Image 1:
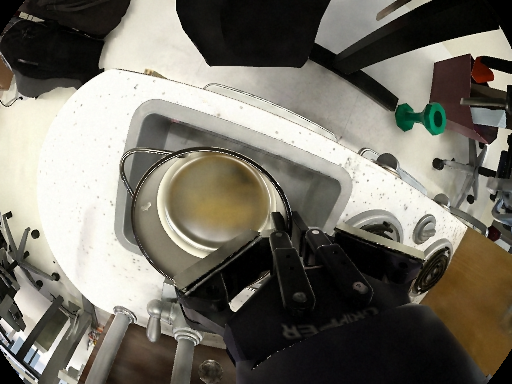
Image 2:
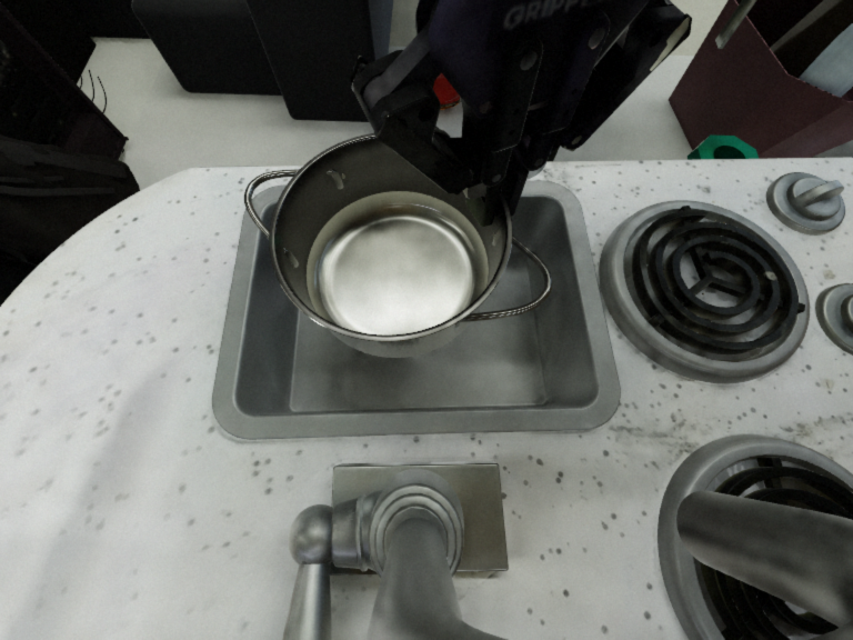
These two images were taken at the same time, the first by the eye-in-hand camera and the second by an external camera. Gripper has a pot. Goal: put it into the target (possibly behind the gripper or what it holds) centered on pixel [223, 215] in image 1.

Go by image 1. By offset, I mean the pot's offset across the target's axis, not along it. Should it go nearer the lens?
No

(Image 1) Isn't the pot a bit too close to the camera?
Yes

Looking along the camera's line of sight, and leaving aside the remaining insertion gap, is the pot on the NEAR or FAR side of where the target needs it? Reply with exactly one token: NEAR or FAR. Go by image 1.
NEAR

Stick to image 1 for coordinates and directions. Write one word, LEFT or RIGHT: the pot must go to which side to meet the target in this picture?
RIGHT

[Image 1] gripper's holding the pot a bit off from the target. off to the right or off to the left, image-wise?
to the left

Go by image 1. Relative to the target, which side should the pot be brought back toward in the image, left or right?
Right
